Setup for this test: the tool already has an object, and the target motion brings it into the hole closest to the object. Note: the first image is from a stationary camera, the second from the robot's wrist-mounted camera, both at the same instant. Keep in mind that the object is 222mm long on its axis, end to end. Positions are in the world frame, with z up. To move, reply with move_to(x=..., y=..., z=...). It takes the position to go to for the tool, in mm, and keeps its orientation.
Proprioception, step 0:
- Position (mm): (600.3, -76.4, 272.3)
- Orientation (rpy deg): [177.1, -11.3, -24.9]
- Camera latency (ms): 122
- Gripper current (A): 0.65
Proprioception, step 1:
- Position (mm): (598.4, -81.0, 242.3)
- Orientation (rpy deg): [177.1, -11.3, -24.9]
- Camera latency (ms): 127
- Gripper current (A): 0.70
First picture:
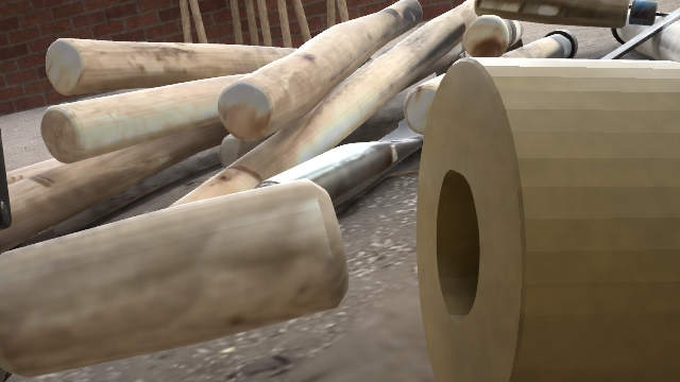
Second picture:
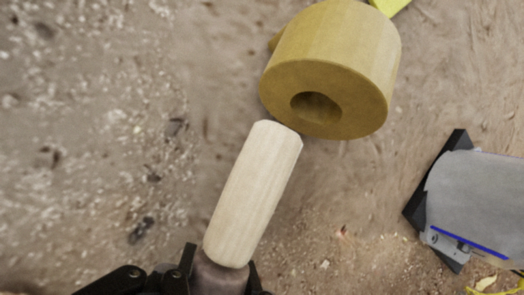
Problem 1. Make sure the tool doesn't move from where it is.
move_to(x=598.4, y=-81.0, z=242.3)
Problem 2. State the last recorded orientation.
[177.1, -11.3, -24.9]
